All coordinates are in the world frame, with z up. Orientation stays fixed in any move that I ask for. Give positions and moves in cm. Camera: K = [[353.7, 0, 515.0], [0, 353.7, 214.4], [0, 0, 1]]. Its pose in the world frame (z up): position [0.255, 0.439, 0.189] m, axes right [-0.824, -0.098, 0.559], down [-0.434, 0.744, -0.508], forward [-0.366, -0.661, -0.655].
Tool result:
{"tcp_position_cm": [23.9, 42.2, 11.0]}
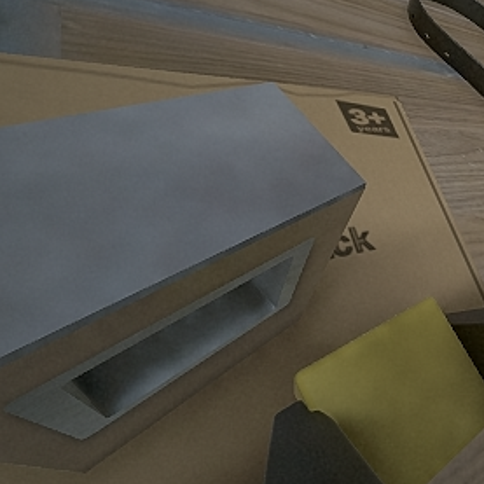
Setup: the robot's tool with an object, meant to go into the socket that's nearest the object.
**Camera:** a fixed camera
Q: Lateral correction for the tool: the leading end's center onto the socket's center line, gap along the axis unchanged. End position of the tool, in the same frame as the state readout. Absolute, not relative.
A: [24.7, 43.7, 11.0]
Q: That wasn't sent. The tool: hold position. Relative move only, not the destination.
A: [0.0, 0.0, 0.0]
